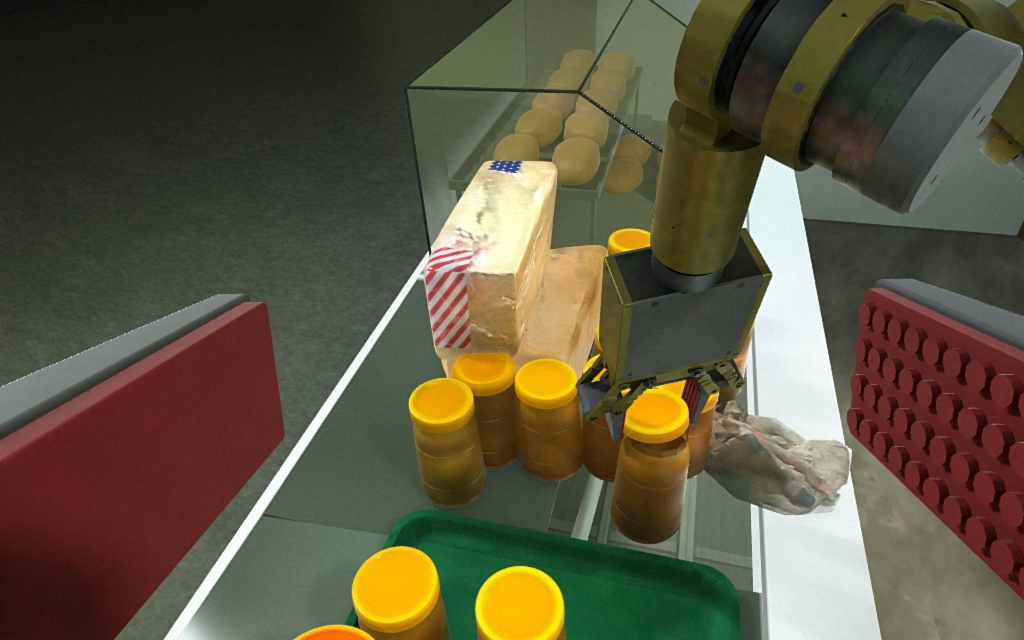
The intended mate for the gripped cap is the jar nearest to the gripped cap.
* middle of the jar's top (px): [657, 429]
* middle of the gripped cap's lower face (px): [653, 419]
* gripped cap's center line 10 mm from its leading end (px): [652, 410]
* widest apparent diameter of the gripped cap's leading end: 71 px
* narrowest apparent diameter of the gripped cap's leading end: 45 px
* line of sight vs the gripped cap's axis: 50 degrees
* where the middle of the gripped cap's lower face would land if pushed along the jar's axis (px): [652, 425]

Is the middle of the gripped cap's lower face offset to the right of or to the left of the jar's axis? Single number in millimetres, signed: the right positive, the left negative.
-4.7

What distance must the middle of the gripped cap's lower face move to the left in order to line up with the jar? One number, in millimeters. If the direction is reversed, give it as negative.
-4.7

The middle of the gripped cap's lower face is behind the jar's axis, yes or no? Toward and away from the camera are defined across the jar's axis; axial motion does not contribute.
yes

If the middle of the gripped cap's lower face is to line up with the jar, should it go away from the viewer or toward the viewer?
toward

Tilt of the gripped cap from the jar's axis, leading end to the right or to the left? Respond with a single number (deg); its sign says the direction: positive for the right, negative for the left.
7

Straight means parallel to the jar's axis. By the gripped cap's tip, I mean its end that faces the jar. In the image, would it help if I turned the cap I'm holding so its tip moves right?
No

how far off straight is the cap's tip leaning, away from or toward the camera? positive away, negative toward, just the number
-4°

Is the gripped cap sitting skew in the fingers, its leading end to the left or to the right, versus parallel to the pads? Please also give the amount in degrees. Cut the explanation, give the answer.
0 degrees
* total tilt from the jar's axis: 8 degrees
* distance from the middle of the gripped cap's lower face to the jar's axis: 5.5 mm
